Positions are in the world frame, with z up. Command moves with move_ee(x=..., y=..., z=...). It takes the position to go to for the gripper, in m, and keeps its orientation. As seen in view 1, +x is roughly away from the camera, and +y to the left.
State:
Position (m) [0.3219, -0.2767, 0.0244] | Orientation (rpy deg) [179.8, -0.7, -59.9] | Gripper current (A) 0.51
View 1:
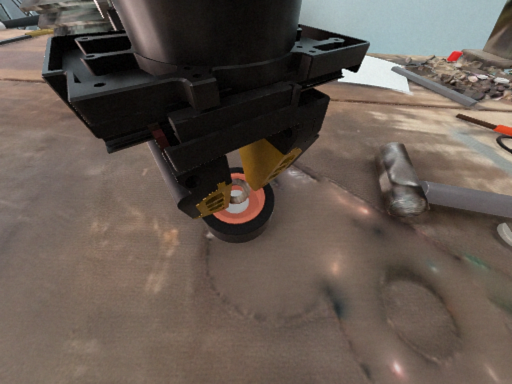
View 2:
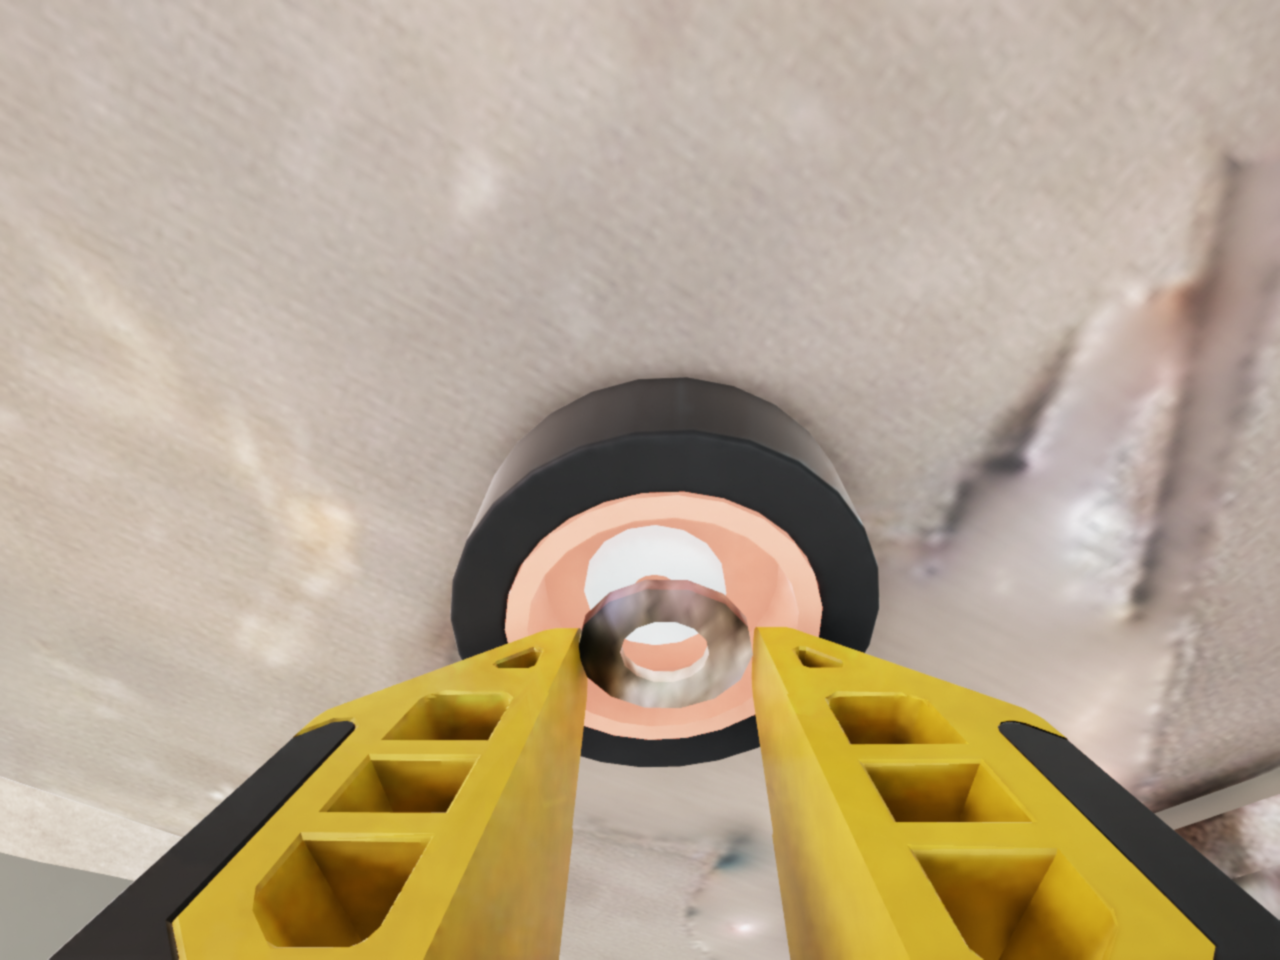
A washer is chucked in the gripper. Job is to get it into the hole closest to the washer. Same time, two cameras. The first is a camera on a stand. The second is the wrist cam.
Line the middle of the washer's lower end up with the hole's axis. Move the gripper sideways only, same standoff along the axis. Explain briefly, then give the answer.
Now at [0.3219, -0.2767, 0.0244]
Move by [-0.0019, -0.0003, 0.0000]
x: 0.3219 - 0.0019 = 0.3200
y: -0.2767 - 0.0003 = -0.2770
z: 0.0244 + 0.0000 = 0.0244
=> move_ee(x=0.3200, y=-0.2770, z=0.0244)
